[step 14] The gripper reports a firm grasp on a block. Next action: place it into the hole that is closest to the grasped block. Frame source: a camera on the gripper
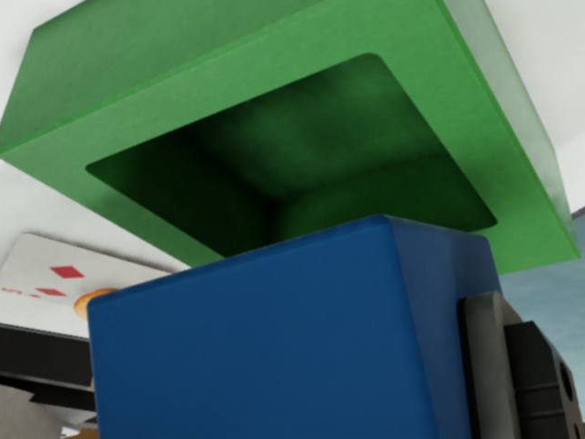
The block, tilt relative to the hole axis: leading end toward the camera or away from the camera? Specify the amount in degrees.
Toward, 18°
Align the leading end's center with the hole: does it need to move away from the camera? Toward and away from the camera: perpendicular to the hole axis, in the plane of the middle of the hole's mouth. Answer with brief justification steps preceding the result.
Leading end at [306, 262], hole at [305, 198]
Gap along the axis ≈ 14.7 mm
Pushed straight in, it lands at [306, 202]
Its miss has a component of 4.5 px away from the camera
Scale that way ≈ 2.34 px/mm
Offset = 4.5 / 2.34 = 1.9 mm
Answer: No
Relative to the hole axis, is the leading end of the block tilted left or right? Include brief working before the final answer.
Leading end at [306, 262]
30 mm back along its center line: [334, 412]
If it were straight, that would be at [303, 412]
The difference has a component of 31.5 px right
At about 5.25 px/mm, that's 31.5 / 5.25 = 6.0 mm
Its back end leans asin(6.0 / 30) = 12° that way, so its leading end points left
Answer: Left
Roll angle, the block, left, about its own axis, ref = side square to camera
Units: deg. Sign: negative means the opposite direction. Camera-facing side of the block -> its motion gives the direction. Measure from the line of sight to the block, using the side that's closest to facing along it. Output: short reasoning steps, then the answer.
Across its leading end, its midline runs from [190, 294] to [447, 224]
Square to the camera, that would run from [157, 292] to [451, 234]
So it's rolled about 29° left
Answer: 29
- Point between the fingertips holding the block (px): [329, 349]
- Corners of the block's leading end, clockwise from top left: [80, 298], [382, 209], [488, 234], [265, 291]
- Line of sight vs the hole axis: 59°
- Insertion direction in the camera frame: [0.00, -0.83, 0.55]
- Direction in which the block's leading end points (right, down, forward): [-0.19, -0.95, 0.26]
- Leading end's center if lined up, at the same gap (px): [304, 258]
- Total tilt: 21°
